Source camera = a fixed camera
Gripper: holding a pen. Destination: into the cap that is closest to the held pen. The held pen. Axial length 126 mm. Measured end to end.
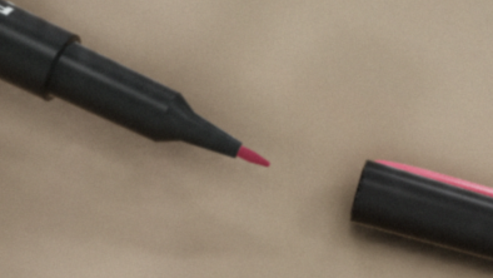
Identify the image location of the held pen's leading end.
[270, 165]
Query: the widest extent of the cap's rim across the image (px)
53 px
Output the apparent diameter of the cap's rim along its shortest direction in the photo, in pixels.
2 px
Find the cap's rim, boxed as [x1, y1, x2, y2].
[350, 164, 364, 215]
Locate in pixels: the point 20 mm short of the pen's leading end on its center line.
[140, 104]
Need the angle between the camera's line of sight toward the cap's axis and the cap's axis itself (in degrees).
88 deg
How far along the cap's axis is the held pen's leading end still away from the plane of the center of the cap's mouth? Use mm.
13.8 mm
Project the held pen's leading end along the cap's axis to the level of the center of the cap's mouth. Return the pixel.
[358, 190]
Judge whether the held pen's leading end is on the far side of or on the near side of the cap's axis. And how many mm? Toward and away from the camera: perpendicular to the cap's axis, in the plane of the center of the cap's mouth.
Hard to tell from this view: probably between 11.0 mm to the near side and 10.0 mm to the far side. A closer look or another angle would help.
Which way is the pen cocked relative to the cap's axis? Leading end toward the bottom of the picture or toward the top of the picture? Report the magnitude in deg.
Down, 10 deg
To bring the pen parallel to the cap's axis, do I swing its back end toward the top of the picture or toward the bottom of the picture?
Down
